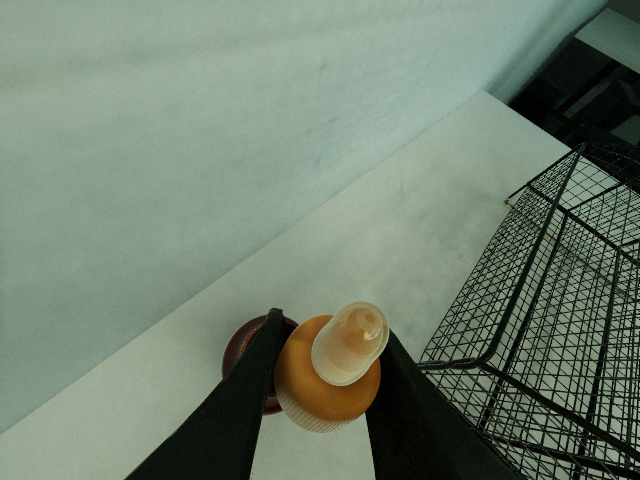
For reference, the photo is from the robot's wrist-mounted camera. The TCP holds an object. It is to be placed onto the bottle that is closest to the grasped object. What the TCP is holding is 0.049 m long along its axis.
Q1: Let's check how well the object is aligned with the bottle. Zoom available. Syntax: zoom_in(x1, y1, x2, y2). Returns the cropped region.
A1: zoom_in(190, 250, 420, 480)
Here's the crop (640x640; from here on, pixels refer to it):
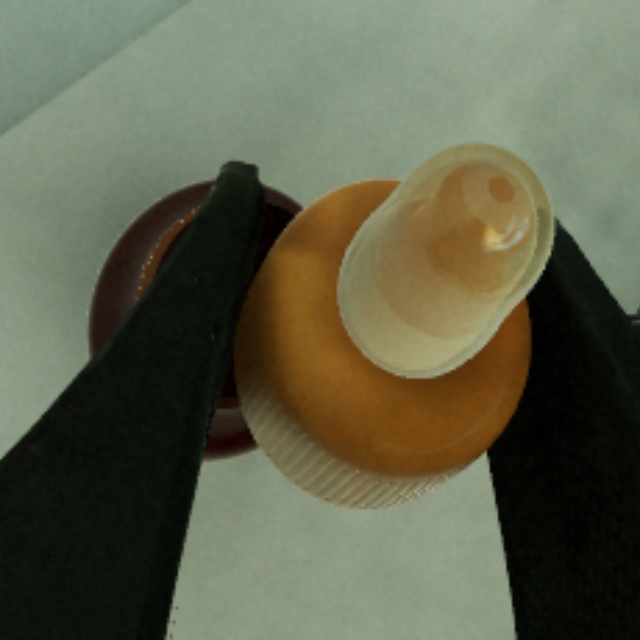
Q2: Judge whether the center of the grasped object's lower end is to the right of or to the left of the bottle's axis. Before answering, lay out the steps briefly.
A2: Leading end at (363, 348), bottle at (243, 292)
Gap along the axis ≈ 7.6 mm
Pushed straight on, it lands at (351, 349)
Its miss has a component of 110.1 px to the right
Scale that way ≈ 7.25 px/mm
Offset = 110.1 / 7.25 = 15.2 mm
=> right
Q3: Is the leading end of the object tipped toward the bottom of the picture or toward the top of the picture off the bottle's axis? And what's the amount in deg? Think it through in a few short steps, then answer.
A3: Leading end at (363, 348)
30 mm back along its center line: (427, 258)
If it were straight, that would be at (440, 346)
The difference has a component of 87.7 px toward the top of the picture
At about 11.96 px/mm, that's 87.7 / 11.96 = 7.3 mm
Its tail end leans asin(7.3 / 30) = 14° that way, so its leading end points toward the bottom of the picture
=> down, 14 degrees
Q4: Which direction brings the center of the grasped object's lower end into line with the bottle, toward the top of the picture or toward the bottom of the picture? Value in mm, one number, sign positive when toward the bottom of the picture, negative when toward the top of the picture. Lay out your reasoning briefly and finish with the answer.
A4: Leading end at (363, 348), bottle at (243, 292)
Gap along the axis ≈ 7.6 mm
Pushed straight on, it lands at (351, 349)
Its miss has a component of 55.3 px toward the bottom of the picture
Scale that way ≈ 8.21 px/mm
Offset = 55.3 / 8.21 = 6.7 mm
=> -6.7
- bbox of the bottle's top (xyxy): [149, 199, 331, 397]
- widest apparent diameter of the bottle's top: 201 px
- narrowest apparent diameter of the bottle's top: 178 px
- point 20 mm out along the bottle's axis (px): (257, 278)
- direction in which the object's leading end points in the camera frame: [-0.20, 0.68, 0.71]
